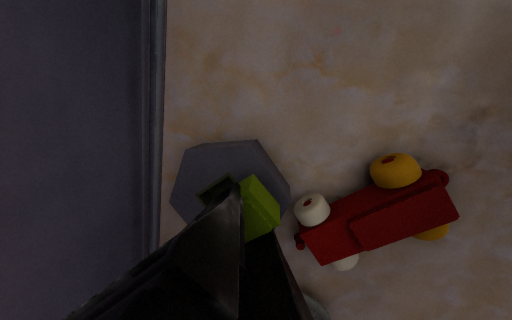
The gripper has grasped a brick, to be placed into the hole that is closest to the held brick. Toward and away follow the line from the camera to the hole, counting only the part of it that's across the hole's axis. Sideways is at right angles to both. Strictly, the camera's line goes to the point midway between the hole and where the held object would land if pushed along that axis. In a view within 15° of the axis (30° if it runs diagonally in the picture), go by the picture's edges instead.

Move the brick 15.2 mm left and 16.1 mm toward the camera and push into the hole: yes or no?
No. That move goes the wrong way. Swing the brick's tail end 7° left and 7° toward the camera, pivoting on its leading end. Shift the brick 15.2 mm left and 16.1 mm away from the camera. Then guide it straight in.
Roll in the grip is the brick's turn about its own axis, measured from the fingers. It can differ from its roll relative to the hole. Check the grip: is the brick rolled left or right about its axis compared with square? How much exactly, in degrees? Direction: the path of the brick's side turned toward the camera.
Left, 2°
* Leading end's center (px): [249, 199]
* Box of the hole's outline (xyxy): [198, 175, 253, 226]
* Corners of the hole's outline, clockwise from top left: [198, 195], [228, 175], [253, 209], [222, 226]
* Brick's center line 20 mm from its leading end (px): [244, 220]
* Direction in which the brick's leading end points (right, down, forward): [0.11, -0.42, 0.90]
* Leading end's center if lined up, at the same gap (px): [222, 206]
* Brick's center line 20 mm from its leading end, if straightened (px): [243, 215]
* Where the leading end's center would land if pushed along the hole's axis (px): [251, 196]
